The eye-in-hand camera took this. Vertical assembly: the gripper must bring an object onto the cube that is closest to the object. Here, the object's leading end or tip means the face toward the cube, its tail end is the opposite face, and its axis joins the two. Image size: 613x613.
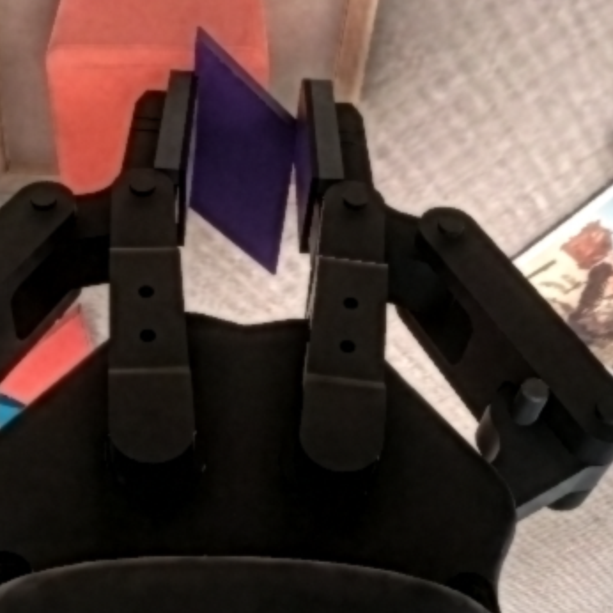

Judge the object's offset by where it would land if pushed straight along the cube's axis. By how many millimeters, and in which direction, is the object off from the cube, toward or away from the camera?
3.4 mm away from the camera
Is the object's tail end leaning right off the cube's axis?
no
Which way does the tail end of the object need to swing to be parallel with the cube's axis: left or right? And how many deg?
3° right
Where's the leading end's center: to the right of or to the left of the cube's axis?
right
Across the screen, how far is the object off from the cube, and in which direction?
20.6 mm to the right
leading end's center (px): x=240, y=156
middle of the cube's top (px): x=158, y=140
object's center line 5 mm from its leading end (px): x=240, y=169
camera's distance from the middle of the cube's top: 21.8 cm
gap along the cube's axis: 2.1 mm
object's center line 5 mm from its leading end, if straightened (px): x=241, y=169
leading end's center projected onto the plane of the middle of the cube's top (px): x=240, y=151
